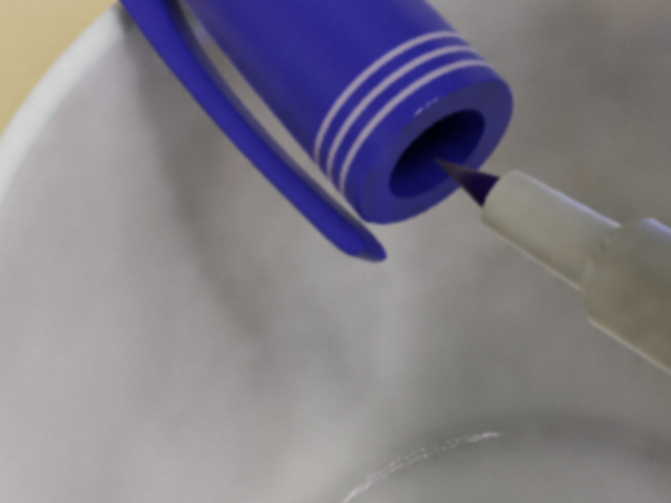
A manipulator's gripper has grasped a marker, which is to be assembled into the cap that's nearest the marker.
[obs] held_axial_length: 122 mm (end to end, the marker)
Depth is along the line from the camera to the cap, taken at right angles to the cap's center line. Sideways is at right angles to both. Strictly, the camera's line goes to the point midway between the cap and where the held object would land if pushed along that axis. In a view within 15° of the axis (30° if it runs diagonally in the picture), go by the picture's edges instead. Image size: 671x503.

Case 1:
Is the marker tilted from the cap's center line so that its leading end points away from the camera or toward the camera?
away
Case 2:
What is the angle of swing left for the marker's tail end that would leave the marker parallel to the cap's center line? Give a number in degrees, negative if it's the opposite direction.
15
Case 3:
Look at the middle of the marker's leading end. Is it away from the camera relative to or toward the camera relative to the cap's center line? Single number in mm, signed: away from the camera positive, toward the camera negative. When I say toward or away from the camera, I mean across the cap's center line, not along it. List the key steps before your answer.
Leading end at [431, 157], cap at [436, 154]
Gap along the axis ≈ 4.3 mm
Pushed straight in, it lands at [401, 124]
Its miss has a component of 45.9 px toward the camera
Scale that way ≈ 4.83 px/mm
Offset = 45.9 / 4.83 = 9.5 mm
Final answer: -9.5
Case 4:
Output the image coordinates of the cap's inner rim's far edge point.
[453, 172]
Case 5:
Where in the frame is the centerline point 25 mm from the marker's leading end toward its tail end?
[662, 294]
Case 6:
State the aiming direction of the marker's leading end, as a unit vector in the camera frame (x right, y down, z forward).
[-0.71, -0.45, 0.54]
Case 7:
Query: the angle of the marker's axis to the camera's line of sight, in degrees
62 deg
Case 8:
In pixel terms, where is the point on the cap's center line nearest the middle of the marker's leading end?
[466, 186]
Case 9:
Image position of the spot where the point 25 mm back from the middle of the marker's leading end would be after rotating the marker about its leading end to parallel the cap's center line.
[615, 360]
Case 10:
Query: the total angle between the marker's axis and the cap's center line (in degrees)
16 deg
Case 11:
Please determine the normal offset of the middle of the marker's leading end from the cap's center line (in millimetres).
9.5 mm
